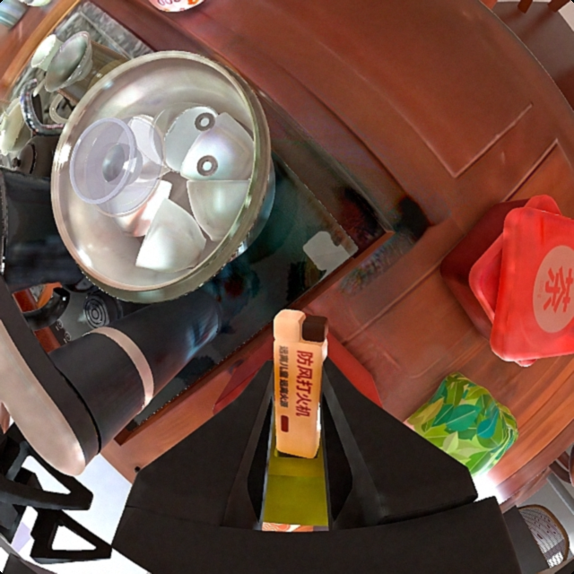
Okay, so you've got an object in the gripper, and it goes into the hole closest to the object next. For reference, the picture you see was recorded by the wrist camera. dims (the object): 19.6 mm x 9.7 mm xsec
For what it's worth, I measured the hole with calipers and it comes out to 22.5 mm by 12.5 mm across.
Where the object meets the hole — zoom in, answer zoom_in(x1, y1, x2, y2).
zoom_in(210, 300, 410, 500)
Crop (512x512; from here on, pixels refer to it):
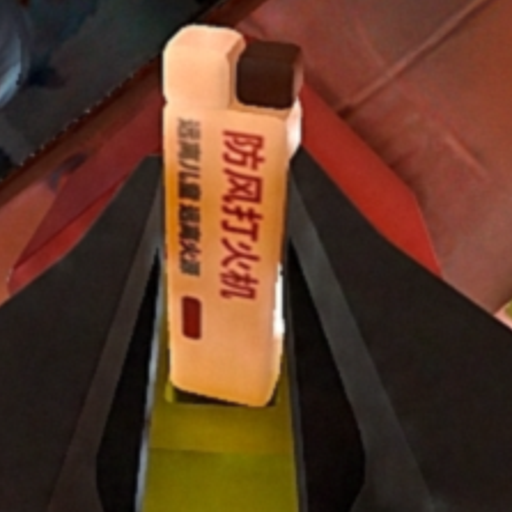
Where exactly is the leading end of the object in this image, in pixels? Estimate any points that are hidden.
[224, 384]
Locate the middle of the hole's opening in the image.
[223, 384]
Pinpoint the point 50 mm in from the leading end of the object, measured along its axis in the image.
[231, 172]
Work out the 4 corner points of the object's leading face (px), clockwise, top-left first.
[186, 357], [277, 376], [265, 412], [170, 390]
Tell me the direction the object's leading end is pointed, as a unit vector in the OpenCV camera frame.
[0.00, 0.96, 0.27]
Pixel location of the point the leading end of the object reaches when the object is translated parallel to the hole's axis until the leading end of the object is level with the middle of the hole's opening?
[224, 393]
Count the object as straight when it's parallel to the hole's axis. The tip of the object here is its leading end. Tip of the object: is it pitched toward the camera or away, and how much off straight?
Away, 5°
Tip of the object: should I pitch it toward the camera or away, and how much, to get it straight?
Toward, 5°
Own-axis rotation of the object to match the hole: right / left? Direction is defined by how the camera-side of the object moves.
right
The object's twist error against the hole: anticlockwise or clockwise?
The twist error is clockwise.
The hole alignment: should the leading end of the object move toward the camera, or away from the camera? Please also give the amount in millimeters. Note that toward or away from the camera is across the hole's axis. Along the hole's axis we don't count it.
away, 2.8 mm
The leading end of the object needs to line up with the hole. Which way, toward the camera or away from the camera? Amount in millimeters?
away, 2.8 mm
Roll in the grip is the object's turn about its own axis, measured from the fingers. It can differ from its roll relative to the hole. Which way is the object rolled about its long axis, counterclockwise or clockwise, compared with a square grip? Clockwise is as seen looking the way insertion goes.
clockwise
